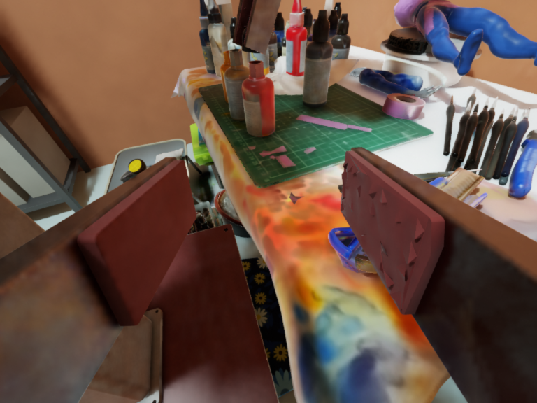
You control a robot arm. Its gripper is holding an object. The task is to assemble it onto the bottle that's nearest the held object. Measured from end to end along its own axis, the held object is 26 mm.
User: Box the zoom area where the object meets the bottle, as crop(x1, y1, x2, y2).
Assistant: crop(210, 20, 310, 120)
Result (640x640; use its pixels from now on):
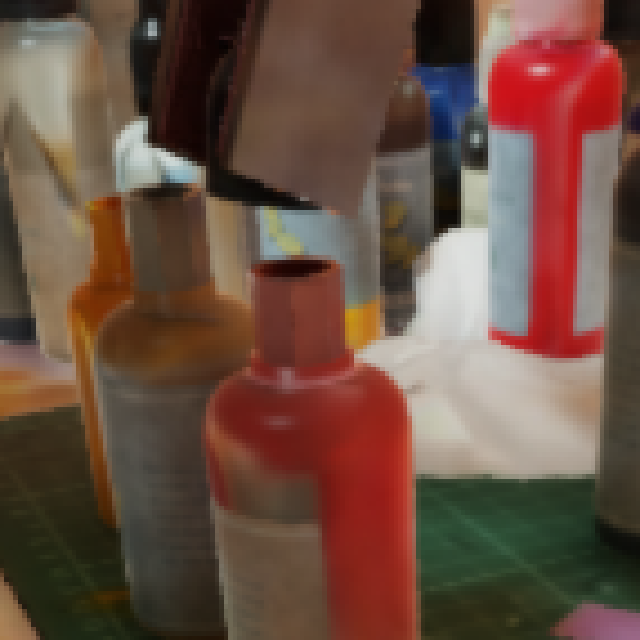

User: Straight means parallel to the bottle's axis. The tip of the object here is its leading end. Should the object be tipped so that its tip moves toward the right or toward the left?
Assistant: Its tip should move toward the right.

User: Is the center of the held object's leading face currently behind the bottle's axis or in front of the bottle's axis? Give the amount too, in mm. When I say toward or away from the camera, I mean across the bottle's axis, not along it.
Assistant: Unclear from this view: somewhere between 1 mm behind and 12 mm behind. A closer look or another angle would help.

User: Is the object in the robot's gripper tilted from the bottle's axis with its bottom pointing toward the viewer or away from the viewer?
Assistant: Toward

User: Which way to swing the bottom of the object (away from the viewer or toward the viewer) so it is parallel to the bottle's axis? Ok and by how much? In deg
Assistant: Away, 6.8°

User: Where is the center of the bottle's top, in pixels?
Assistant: (295, 268)

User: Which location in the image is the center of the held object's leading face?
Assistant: (265, 201)

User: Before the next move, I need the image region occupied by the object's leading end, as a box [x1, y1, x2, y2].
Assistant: [203, 191, 325, 212]

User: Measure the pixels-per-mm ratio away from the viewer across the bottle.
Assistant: 1.7

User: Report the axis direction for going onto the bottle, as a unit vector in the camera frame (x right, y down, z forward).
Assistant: [0.05, 0.71, 0.70]

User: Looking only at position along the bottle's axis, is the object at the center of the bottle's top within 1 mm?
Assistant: No

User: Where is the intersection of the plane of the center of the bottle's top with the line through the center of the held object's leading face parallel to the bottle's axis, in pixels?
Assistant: (269, 258)

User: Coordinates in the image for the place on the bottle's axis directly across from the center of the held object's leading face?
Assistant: (290, 210)
